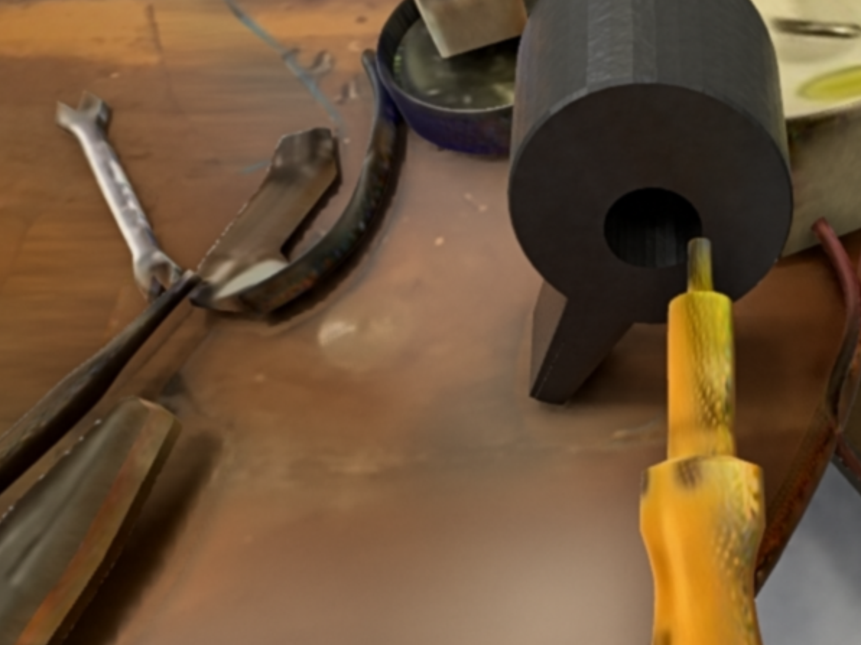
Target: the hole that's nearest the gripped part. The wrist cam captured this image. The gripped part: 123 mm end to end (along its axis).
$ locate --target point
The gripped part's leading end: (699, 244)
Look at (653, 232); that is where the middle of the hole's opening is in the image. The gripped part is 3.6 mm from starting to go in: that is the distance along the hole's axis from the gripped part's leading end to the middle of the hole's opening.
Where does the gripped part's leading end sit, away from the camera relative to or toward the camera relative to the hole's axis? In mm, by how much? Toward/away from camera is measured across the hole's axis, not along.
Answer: 0.6 mm toward
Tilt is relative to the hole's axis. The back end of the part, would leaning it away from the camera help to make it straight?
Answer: No
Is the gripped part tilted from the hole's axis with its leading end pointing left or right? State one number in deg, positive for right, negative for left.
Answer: 1
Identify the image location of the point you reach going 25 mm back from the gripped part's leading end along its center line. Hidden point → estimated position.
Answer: (702, 385)
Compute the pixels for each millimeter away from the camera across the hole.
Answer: 4.7
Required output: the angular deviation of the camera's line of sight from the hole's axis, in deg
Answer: 44
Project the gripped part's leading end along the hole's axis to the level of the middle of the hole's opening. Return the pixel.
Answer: (698, 228)
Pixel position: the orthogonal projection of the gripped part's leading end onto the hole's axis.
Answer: (653, 249)
